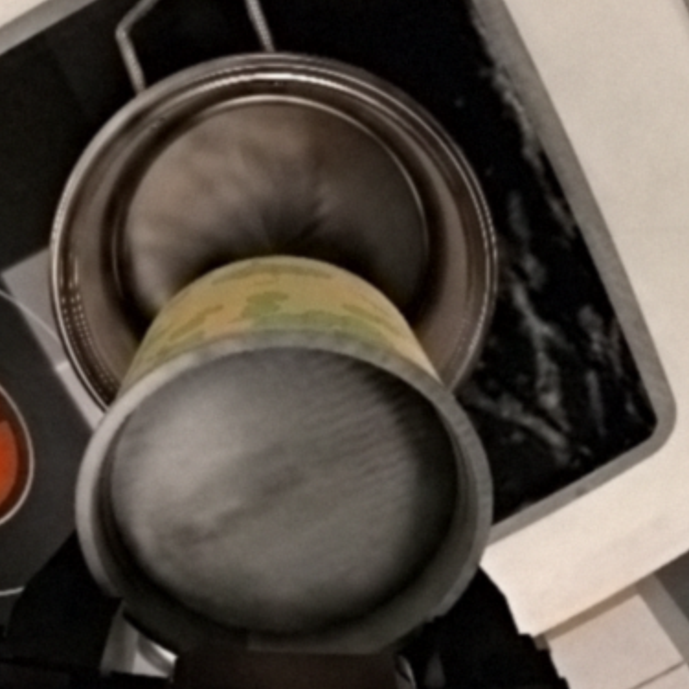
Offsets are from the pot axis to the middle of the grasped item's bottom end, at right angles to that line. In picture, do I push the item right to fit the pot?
No
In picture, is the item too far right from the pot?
Yes
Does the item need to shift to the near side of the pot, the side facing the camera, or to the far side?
near
